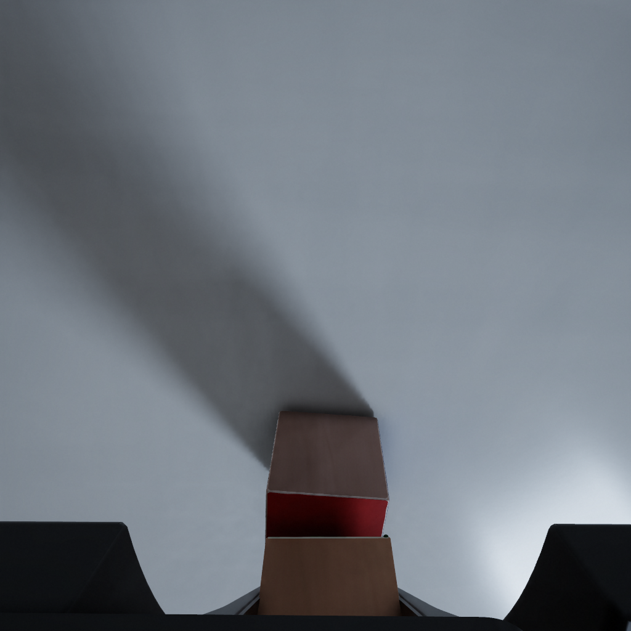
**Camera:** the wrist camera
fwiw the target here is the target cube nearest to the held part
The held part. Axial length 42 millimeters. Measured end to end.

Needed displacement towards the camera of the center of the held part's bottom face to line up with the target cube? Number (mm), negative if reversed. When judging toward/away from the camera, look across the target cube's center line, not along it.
5.8

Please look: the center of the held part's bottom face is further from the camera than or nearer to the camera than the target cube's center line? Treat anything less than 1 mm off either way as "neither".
Further

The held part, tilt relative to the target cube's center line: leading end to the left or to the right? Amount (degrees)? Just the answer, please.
1° left

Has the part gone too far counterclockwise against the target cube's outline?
Yes

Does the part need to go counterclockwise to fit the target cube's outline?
No

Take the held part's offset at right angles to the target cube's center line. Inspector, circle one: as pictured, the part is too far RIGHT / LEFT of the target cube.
Right

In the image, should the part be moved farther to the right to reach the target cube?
No

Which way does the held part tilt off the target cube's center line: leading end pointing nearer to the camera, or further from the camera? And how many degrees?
4° nearer

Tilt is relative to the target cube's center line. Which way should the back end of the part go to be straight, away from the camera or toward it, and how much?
Toward the camera, 4 degrees.
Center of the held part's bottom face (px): (328, 569)
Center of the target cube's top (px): (323, 537)
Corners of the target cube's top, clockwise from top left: (265, 490), (390, 499), (375, 578), (264, 570)
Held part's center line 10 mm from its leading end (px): (328, 601)
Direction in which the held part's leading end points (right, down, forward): [0.01, -0.50, 0.87]
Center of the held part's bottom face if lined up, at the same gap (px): (323, 557)
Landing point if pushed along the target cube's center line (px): (328, 548)
